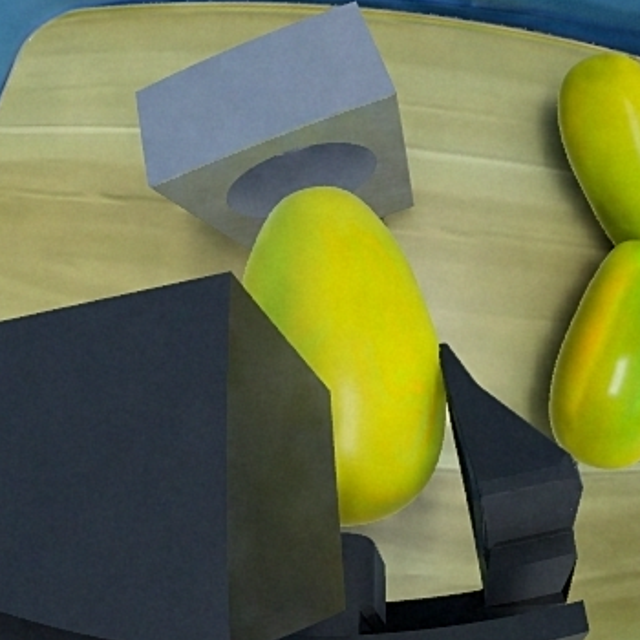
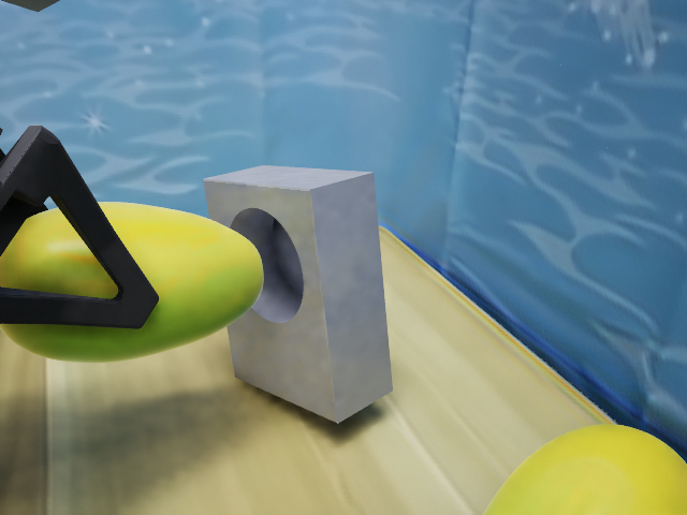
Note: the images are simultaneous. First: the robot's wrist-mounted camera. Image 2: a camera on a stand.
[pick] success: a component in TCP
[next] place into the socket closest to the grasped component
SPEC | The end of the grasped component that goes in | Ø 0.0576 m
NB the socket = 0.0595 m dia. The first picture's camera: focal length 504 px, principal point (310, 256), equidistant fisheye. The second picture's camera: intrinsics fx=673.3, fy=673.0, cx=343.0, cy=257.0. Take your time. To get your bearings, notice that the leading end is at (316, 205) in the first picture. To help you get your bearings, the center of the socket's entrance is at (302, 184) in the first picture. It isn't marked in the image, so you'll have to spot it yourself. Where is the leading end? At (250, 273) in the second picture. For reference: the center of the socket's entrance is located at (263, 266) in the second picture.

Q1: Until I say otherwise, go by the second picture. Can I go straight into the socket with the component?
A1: No. Tilt the component's back end 14.5° down in the image, pivoting on its leading end. Move the component 1.4 mm up in the image and 2.4 mm away from the camera. Then push it straight in.
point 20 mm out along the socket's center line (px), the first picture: (316, 231)
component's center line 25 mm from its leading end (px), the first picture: (324, 264)
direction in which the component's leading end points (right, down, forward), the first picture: [-0.10, -0.88, 0.46]
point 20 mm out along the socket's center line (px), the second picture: (230, 277)
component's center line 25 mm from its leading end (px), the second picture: (203, 276)
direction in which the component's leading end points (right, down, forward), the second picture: [0.79, -0.03, 0.61]
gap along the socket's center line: 10.0 mm
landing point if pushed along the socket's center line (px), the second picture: (267, 268)
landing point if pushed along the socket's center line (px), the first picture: (309, 182)
